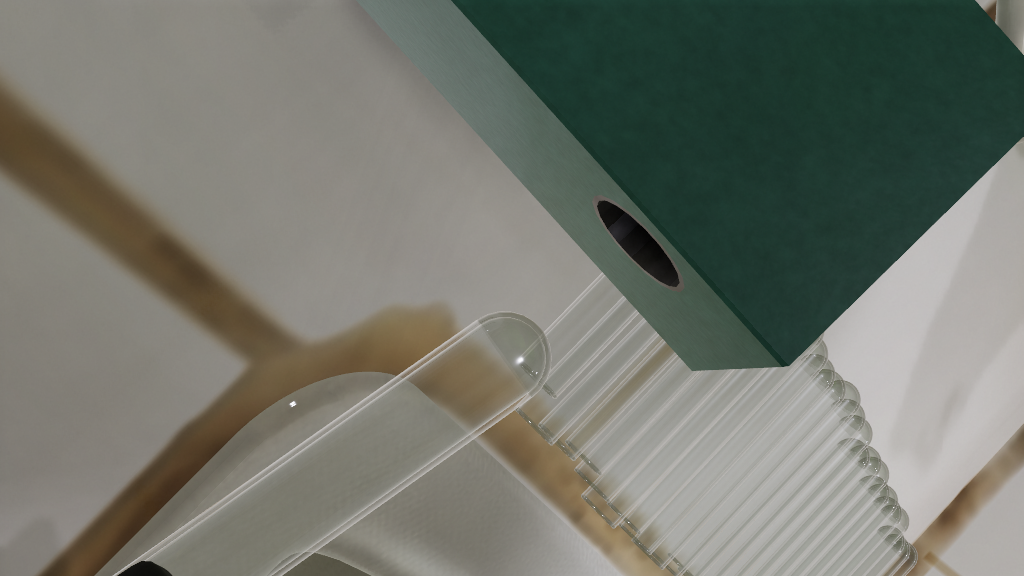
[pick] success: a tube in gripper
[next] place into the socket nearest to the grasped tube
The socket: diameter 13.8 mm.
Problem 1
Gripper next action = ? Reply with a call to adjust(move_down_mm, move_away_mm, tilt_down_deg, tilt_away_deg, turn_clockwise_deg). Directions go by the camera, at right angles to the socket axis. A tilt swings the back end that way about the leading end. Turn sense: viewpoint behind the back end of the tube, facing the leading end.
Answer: adjust(0.1, -3.1, 8, -4, 0)
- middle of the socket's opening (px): (637, 244)
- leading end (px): (543, 331)
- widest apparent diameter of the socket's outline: 116 px
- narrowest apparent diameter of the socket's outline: 29 px
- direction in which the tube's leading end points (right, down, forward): [0.82, -0.57, 0.07]
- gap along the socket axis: 15 mm
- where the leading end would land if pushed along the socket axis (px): (632, 248)
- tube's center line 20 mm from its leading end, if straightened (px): (419, 446)
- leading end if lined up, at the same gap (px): (546, 329)
